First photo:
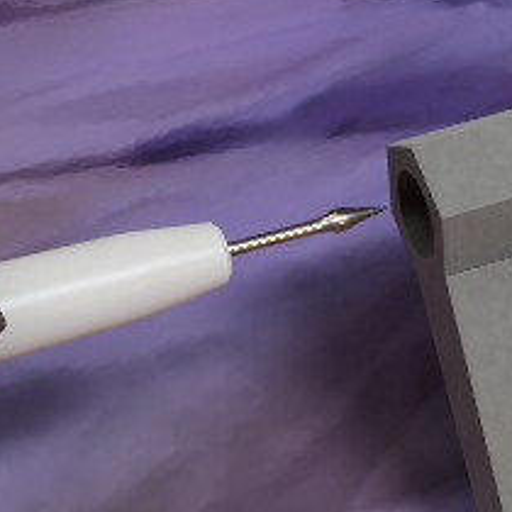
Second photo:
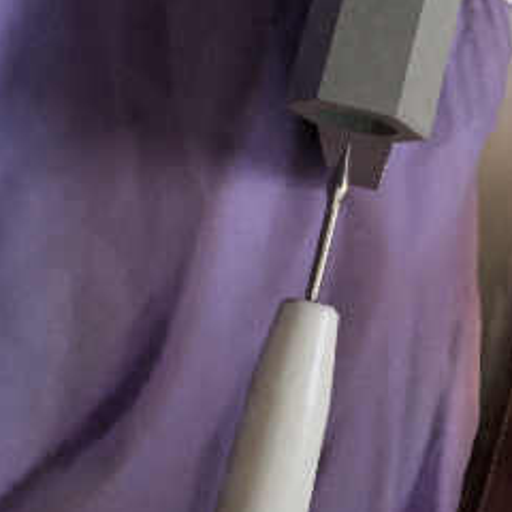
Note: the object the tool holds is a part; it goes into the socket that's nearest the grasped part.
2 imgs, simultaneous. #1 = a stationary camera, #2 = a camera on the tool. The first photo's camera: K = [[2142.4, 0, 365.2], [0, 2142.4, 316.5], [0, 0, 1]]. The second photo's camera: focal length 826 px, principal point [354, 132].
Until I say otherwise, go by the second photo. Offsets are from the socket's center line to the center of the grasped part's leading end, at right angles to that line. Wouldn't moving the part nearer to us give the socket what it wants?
No

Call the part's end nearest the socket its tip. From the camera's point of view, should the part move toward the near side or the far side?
Toward the far side.

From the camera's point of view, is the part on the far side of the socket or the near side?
The near side
